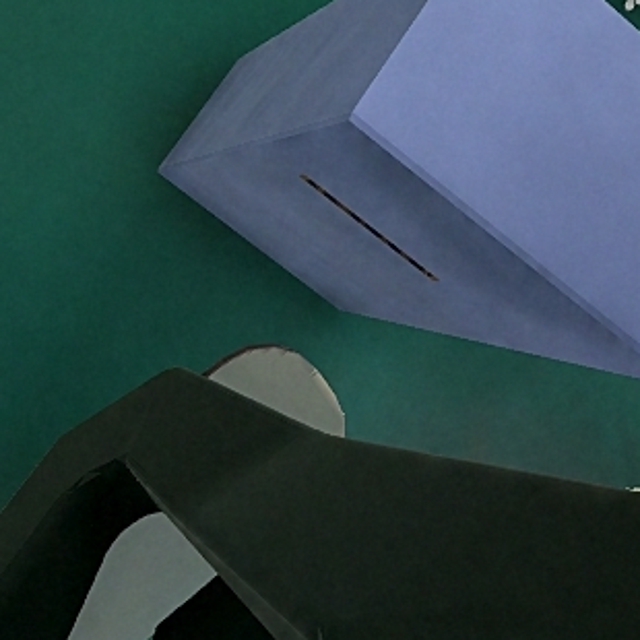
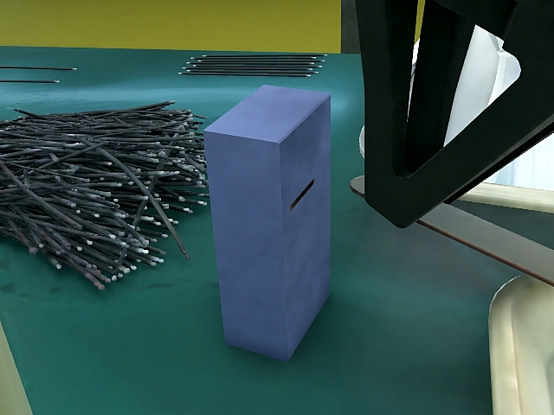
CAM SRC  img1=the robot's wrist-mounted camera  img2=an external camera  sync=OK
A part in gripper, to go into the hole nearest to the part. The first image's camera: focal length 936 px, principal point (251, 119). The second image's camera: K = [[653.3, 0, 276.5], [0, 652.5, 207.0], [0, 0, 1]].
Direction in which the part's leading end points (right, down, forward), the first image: [0.78, -0.59, 0.21]
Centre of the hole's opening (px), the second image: (302, 193)
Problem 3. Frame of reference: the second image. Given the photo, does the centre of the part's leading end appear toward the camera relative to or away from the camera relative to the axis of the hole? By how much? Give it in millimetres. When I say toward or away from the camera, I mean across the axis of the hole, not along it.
Toward, 2.4 mm
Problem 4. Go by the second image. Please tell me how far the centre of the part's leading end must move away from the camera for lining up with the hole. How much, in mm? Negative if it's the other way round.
2.4
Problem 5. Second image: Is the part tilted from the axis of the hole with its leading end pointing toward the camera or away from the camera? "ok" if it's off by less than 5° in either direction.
Away
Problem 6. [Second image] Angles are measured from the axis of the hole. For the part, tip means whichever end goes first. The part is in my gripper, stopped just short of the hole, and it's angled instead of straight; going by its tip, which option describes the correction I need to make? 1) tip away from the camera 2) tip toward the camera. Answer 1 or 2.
2
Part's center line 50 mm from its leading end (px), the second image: (511, 248)
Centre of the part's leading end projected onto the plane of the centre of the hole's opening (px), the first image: (413, 239)
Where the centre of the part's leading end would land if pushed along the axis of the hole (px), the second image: (304, 169)
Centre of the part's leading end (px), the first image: (324, 380)
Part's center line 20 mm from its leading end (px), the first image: (162, 517)
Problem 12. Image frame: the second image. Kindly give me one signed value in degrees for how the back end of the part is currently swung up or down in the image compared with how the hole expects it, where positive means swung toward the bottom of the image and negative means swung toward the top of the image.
+13°
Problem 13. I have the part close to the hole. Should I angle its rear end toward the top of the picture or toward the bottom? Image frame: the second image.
Top
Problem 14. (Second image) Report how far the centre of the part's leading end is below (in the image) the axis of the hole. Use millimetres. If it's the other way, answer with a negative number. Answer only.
-7.6
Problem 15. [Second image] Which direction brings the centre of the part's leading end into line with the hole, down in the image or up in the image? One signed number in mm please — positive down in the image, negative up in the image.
7.6
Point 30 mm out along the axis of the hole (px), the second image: (394, 211)
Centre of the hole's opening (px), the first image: (370, 228)
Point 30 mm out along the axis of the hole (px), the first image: (216, 466)
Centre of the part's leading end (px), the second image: (356, 178)
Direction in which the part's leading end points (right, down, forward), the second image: [-0.75, -0.39, 0.54]
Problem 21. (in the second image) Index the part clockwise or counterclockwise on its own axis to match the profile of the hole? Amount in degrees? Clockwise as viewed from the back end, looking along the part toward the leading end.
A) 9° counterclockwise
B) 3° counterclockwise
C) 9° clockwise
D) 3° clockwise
A
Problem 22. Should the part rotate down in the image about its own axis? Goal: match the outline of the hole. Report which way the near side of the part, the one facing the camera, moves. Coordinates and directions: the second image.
Yes
